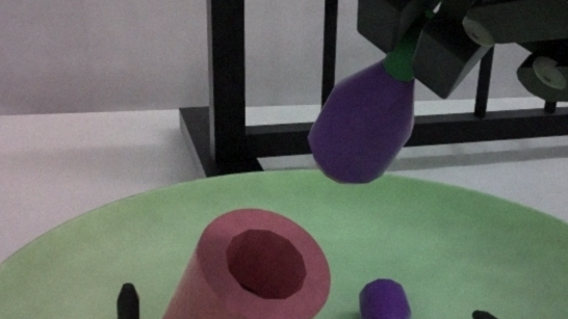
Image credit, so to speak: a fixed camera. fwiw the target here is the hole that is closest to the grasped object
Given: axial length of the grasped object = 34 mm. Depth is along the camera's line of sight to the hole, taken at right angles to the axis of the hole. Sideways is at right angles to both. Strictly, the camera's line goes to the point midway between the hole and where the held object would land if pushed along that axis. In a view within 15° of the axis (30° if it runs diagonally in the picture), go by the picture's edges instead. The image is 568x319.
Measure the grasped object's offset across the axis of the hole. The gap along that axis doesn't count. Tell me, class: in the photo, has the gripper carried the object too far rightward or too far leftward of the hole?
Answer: It has carried it too far rightward.

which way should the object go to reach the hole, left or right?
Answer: left

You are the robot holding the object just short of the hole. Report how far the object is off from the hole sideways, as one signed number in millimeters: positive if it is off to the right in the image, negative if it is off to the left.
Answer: +1.9 mm

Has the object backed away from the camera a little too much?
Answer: Yes
